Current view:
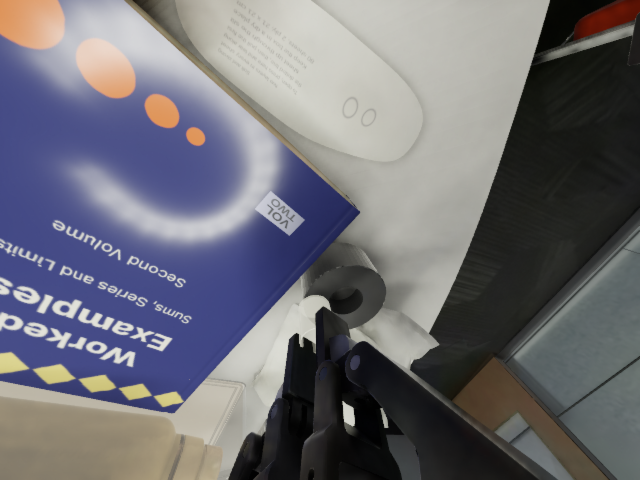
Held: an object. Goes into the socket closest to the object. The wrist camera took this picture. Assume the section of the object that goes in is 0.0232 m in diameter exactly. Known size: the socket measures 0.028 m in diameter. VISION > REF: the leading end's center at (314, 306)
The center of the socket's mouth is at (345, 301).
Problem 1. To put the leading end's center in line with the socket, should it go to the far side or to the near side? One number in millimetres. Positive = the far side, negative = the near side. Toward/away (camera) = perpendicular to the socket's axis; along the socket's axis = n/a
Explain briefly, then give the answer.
Leading end at (314, 306), socket at (345, 301)
Gap along the axis ≈ 7.4 mm
Pushed straight in, it lands at (312, 299)
Its miss has a component of 10.4 px to the near side
Scale that way ≈ 0.97 px/mm
Offset = 10.4 / 0.97 = 10.7 mm
Final answer: 10.7
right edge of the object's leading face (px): (329, 302)
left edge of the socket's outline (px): (328, 305)
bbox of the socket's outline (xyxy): [328, 286, 363, 314]
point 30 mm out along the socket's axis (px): (357, 332)
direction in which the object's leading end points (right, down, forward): [-0.12, -0.45, 0.89]
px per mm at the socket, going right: 1.3
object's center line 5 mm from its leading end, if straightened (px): (314, 311)
